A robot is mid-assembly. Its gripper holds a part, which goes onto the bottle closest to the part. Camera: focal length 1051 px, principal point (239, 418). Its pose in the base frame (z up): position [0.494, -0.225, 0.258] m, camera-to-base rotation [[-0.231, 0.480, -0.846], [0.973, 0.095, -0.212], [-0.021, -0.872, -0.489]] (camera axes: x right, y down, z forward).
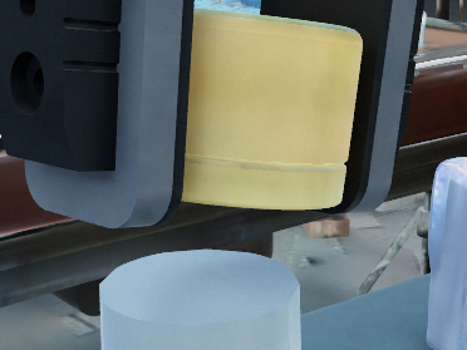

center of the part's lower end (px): (218, 188)
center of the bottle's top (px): (198, 284)
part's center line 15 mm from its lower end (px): (230, 67)
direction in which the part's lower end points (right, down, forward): [-0.10, 0.94, 0.33]
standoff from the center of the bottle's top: 12.5 mm
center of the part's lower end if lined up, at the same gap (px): (194, 193)
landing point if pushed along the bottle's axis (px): (221, 278)
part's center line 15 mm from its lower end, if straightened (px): (214, 69)
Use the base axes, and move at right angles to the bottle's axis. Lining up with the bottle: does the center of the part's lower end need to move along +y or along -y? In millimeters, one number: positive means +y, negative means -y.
-2.6
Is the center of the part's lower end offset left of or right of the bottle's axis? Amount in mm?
3.1 mm right
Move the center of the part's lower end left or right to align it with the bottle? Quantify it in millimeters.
3.1 mm left
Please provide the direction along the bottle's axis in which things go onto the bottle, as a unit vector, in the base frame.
[0.00, 0.00, -1.00]
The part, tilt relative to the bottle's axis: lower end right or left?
left
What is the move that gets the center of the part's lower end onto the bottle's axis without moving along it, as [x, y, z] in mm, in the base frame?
[2.4, -2.6, 0.0]
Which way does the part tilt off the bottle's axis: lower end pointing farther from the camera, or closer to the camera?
closer
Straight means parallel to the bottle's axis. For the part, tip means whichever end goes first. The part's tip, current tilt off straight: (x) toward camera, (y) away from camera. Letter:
x
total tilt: 12°
